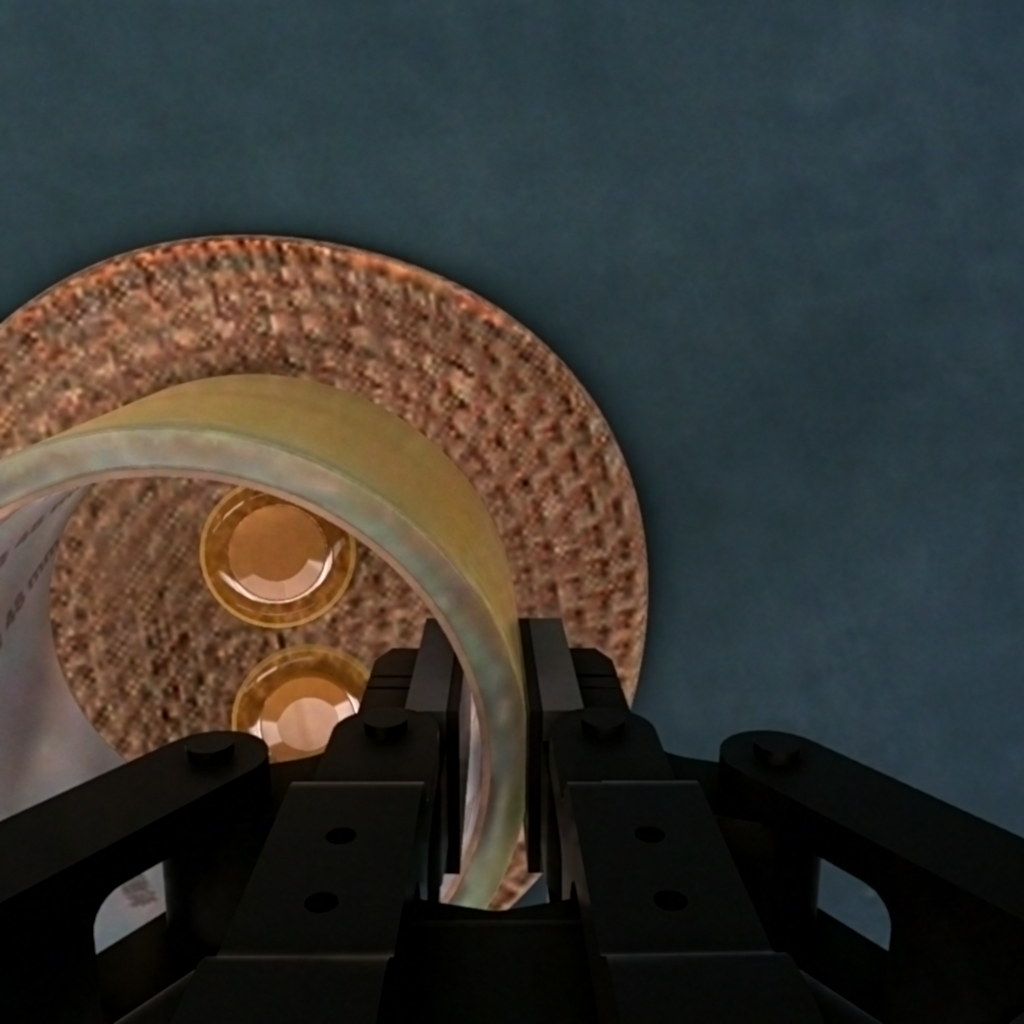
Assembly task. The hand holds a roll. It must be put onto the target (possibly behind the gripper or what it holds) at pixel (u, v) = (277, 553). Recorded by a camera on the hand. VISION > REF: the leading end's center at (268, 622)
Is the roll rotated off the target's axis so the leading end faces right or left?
right
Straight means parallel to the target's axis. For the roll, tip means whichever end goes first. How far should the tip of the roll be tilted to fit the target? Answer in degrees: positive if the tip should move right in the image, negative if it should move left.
-7°
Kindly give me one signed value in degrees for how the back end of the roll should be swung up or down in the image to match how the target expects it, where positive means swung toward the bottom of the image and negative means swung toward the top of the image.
-12°
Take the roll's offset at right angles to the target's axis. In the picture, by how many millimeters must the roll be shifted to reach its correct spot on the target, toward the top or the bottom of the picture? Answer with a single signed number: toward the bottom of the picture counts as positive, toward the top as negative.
-11.0 mm
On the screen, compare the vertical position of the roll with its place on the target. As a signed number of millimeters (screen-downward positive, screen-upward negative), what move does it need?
-11.0 mm
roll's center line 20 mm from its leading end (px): (242, 667)
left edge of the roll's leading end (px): (15, 618)
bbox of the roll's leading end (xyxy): [14, 375, 514, 842]
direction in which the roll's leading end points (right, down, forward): [-0.03, -0.25, 0.97]
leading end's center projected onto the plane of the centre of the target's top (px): (275, 609)
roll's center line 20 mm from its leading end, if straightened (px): (256, 642)
